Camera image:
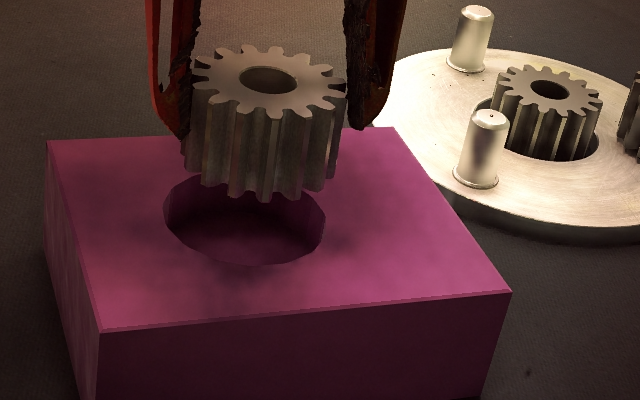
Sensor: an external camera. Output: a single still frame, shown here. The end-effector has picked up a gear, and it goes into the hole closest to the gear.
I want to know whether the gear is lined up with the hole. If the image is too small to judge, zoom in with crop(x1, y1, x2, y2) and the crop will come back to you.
crop(80, 90, 390, 400)
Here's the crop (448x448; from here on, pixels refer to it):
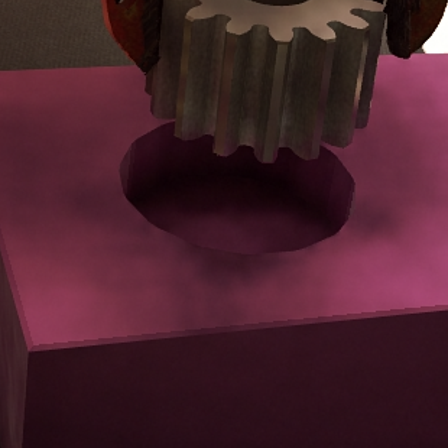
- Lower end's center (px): (257, 102)
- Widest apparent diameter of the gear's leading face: 223 px
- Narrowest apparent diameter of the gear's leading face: 114 px
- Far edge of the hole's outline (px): (248, 117)
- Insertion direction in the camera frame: [-0.15, 0.82, 0.55]
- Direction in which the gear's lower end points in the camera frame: [-0.13, 0.83, 0.53]
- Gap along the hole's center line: 20 mm
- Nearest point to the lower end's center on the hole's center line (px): (251, 96)
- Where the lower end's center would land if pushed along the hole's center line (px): (244, 187)
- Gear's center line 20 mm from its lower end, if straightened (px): (271, 9)

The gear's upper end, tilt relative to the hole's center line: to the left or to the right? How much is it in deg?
Left, 1°

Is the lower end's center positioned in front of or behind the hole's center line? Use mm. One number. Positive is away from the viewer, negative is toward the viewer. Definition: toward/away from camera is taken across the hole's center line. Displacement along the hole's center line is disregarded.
-2

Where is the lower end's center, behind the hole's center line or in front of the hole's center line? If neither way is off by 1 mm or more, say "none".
In front

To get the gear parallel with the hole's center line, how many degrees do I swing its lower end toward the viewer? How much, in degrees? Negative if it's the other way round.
-1
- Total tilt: 1°
